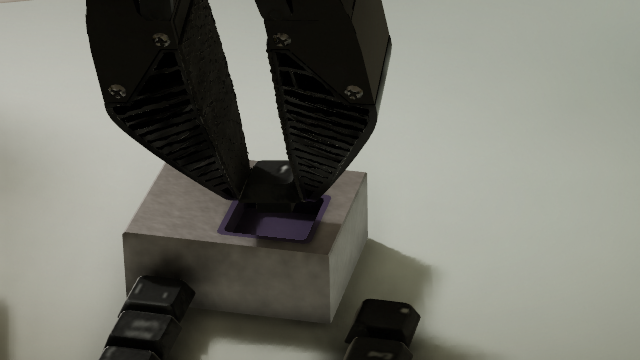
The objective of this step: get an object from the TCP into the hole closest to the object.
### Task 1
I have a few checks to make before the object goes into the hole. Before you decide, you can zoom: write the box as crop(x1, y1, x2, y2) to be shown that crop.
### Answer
crop(180, 100, 370, 290)
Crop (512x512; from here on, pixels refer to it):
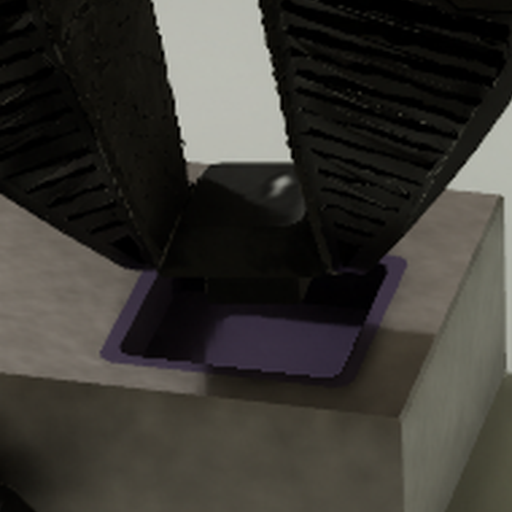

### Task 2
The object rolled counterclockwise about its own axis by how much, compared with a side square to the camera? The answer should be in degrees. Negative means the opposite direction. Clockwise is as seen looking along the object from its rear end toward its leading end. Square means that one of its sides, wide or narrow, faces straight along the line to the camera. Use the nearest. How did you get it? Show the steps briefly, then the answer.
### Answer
Across its leading end, its midline runs from (217, 280) to (311, 280)
Square to the camera, that would run from (216, 286) to (312, 273)
So it's rolled about 16° clockwise
Final answer: -16

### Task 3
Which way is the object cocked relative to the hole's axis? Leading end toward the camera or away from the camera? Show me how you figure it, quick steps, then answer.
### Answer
Leading end at (264, 280)
10 mm back along its center line: (253, 195)
If it were straight, that would be at (261, 197)
The difference has a component of 2.1 px away from the camera
At about 4.87 px/mm, that's 2.1 / 4.87 = 0.4 mm
Its rear end leans asin(0.4 / 10) = 2° that way, so its leading end points toward the camera
Final answer: Toward

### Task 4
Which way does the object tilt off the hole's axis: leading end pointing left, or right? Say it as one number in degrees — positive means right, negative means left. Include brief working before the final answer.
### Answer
Leading end at (264, 280)
10 mm back along its center line: (253, 195)
If it were straight, that would be at (261, 197)
The difference has a component of 8.6 px left
At about 9.7 px/mm, that's 8.6 / 9.7 = 0.9 mm
Its rear end leans asin(0.9 / 10) = 5° that way, so its leading end points right
Final answer: 5

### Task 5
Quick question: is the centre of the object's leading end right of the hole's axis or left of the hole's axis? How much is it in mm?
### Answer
1.0 mm right

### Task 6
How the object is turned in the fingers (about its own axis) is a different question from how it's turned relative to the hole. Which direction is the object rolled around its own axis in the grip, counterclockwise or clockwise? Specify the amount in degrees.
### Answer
0°

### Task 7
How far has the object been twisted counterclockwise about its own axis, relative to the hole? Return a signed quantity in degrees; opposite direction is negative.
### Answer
2

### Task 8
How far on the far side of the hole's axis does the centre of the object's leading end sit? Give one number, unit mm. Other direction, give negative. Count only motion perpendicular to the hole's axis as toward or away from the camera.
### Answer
-3.5

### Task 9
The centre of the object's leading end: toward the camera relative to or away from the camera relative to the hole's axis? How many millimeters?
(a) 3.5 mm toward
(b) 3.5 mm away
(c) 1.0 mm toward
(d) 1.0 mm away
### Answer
a
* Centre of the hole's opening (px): (255, 308)
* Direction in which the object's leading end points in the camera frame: [0.11, 0.88, 0.47]
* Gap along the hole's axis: 5.5 mm
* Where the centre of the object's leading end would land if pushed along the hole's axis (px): (265, 325)
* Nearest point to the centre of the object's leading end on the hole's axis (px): (253, 263)
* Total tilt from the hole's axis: 6°
